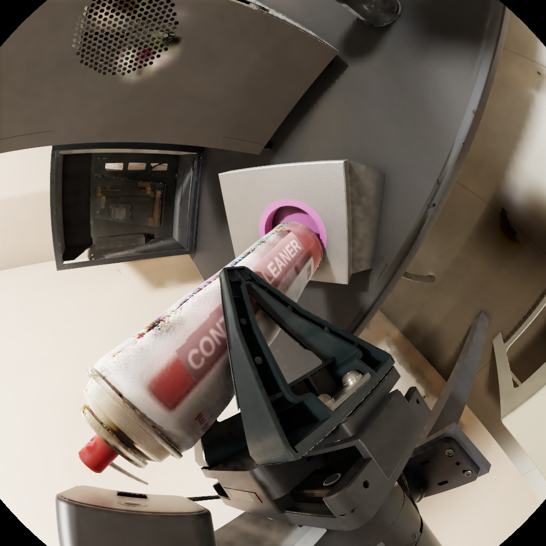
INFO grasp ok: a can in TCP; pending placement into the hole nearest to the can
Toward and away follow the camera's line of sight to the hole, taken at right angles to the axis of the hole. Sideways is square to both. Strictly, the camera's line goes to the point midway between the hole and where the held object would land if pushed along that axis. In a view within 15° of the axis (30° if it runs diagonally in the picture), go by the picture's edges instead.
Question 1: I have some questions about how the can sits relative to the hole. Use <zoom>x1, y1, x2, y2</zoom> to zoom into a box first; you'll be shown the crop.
<zoom>130, 150, 380, 400</zoom>
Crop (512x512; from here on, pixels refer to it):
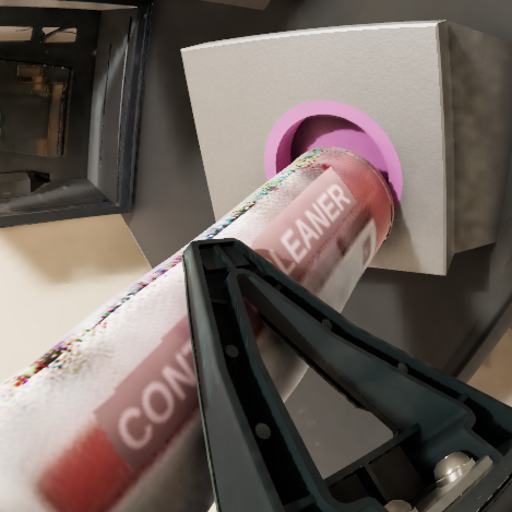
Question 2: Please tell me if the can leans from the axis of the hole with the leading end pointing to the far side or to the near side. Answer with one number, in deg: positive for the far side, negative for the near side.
0
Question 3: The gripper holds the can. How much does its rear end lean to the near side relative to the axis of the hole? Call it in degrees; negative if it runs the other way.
0
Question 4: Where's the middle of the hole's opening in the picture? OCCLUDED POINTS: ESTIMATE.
(329, 175)
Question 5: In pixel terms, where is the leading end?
(337, 203)
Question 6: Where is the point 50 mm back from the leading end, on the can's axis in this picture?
(277, 266)
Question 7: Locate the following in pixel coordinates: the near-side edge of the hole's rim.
(369, 134)
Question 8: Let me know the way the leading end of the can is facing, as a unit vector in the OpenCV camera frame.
[0.44, -0.47, 0.76]
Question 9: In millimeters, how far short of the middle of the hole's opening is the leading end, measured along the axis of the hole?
3.4 mm
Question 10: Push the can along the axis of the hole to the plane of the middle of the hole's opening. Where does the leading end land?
(340, 200)
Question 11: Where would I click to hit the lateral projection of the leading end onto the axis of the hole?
(326, 178)
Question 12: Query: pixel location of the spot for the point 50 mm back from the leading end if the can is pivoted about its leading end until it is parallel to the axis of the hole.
(278, 266)
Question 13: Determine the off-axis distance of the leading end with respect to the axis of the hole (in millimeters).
11.0 mm
